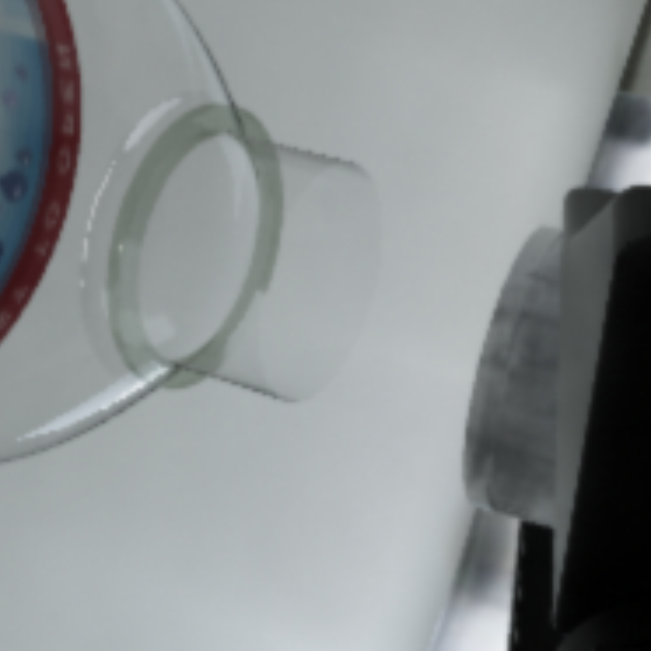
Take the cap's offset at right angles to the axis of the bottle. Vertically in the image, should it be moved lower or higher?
Higher
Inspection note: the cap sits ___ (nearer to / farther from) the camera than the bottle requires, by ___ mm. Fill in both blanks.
Farther from, 6 mm
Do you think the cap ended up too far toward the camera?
No
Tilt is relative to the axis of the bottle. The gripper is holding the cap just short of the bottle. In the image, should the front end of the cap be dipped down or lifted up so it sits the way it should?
up
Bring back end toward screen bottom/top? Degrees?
Toward screen bottom, 2°
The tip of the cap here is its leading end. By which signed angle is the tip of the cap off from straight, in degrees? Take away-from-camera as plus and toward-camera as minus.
-5°
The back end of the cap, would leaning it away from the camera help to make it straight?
No
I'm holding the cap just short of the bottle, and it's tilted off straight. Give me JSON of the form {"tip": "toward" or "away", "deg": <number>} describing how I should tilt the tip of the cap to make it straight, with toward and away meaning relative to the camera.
{"tip": "away", "deg": 5}
